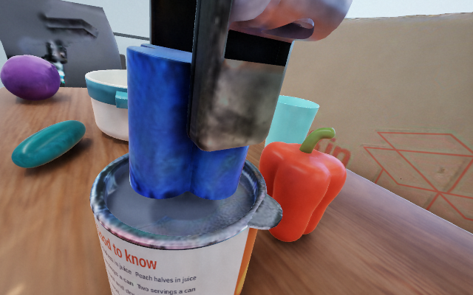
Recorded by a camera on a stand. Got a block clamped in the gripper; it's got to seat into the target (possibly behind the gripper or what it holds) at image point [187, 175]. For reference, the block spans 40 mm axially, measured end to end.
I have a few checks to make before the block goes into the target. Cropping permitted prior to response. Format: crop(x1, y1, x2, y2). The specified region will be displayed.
crop(30, 5, 320, 295)
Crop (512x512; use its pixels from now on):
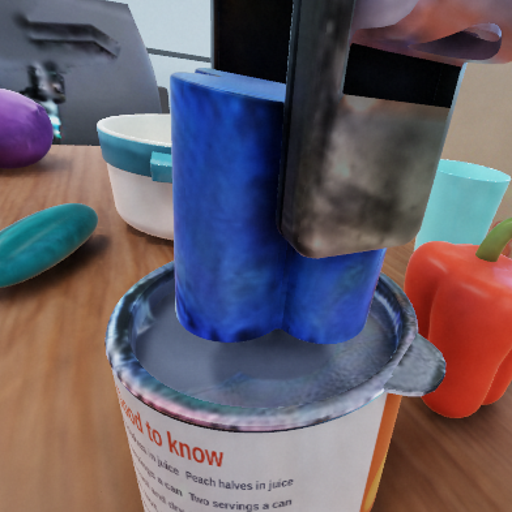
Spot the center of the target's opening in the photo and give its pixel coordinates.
(278, 300)
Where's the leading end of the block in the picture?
(277, 286)
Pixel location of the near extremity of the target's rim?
(274, 406)
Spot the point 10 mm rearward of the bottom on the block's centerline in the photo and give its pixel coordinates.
(282, 246)
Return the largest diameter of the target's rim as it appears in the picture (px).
272
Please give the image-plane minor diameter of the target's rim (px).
159
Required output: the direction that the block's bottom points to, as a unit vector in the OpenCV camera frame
[-0.22, 0.87, 0.44]
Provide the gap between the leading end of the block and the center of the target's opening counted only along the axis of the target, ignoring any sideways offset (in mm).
4
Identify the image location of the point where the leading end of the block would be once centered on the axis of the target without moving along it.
(279, 285)
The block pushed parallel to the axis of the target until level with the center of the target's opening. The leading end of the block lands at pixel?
(277, 301)
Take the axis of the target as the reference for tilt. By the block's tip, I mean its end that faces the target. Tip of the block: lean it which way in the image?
Right
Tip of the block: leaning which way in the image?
Left
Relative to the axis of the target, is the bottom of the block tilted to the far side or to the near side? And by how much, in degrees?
2.2° to the far side
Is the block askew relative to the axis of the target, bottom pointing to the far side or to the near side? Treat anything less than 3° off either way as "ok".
ok
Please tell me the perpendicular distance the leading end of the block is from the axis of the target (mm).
0
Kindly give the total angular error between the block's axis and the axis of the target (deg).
4.9
